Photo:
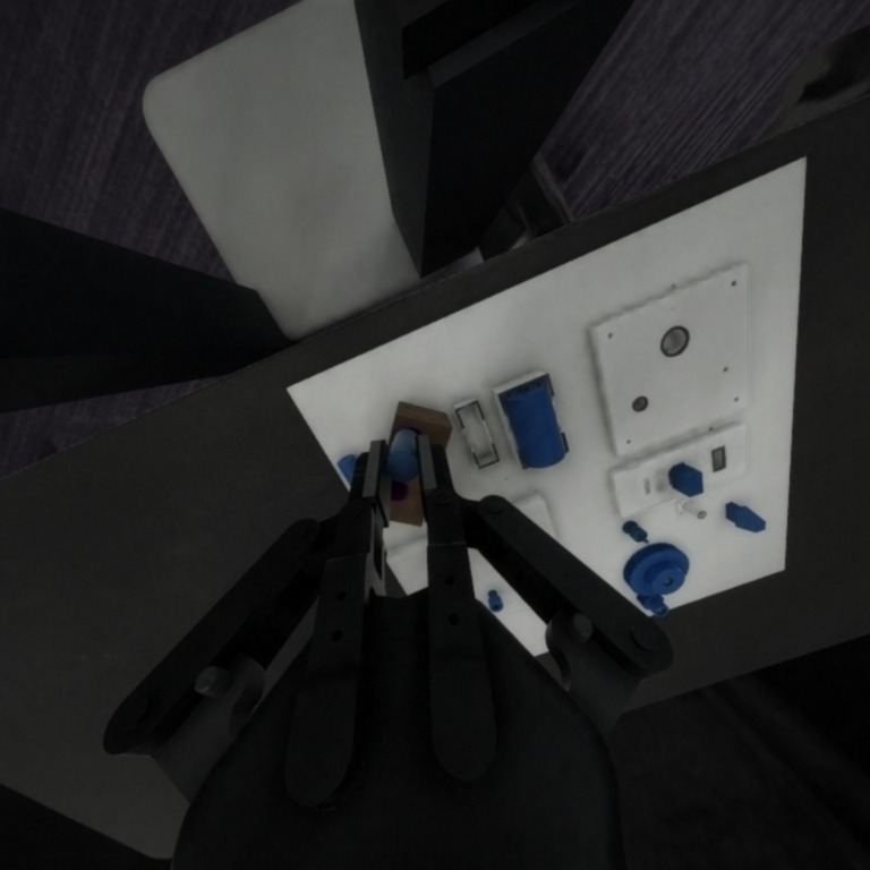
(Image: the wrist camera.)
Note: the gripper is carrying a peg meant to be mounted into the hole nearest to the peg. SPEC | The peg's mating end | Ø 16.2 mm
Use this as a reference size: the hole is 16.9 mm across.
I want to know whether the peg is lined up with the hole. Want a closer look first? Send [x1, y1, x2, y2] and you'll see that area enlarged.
[340, 400, 460, 520]
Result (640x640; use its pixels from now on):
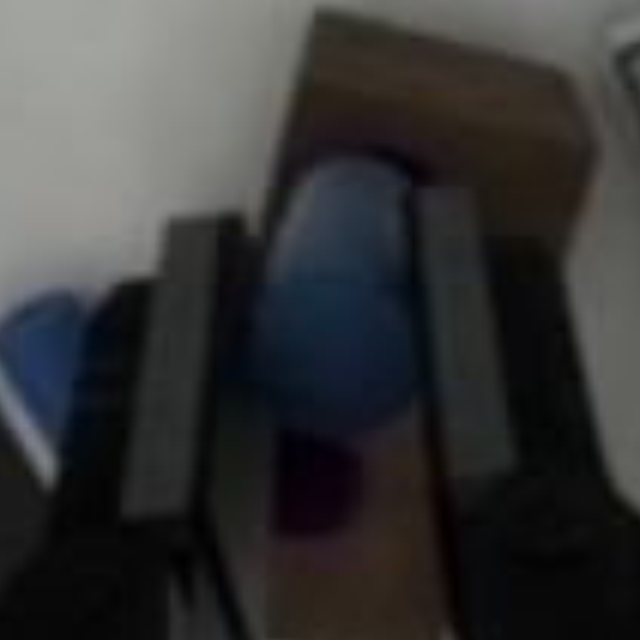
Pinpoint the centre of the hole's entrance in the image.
x=376, y=211
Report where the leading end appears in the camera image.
x=356, y=218
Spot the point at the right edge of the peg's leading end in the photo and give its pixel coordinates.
x=422, y=223
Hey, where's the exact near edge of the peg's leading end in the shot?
x=361, y=154
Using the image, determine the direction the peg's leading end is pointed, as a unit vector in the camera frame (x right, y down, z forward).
[-0.06, -0.23, 0.97]
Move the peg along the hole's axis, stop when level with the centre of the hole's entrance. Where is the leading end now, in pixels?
x=357, y=206
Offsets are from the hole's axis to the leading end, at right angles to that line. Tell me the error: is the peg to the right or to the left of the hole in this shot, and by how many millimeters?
To the left, 2.4 millimeters
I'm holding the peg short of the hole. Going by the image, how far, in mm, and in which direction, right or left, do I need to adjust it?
2.4 mm, right
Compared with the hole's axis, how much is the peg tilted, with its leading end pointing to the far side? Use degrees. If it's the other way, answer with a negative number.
+6
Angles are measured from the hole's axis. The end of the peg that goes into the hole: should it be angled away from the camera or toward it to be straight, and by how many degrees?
Toward the camera, 6°
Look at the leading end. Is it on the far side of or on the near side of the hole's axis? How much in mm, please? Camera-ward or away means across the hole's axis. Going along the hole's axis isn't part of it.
Near side, 0.5 mm
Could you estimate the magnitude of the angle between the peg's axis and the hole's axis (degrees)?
6°
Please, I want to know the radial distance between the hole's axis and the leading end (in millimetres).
2.4 mm
